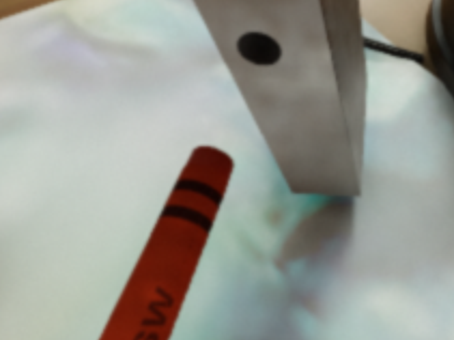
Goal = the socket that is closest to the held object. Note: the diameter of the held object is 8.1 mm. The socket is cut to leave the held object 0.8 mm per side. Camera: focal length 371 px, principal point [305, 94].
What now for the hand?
Swing the held object's rear end 4° to the right and 3° further from the camera, pivoting on its leading end. Shift the held object 1.8 mm to the right and 3.4 mm nearer to the camera. Then slide it straight in.
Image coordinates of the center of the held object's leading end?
[213, 157]
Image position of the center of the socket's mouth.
[259, 49]
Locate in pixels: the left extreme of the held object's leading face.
[192, 150]
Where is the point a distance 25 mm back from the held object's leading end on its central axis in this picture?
[145, 315]
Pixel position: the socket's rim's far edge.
[254, 63]
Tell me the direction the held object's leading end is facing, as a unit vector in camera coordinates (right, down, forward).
[0.20, -0.72, 0.67]
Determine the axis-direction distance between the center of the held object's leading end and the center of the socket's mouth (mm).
25.0 mm
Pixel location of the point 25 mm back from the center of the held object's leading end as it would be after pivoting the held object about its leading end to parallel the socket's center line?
[158, 320]
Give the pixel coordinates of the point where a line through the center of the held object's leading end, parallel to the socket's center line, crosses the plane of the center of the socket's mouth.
[248, 57]
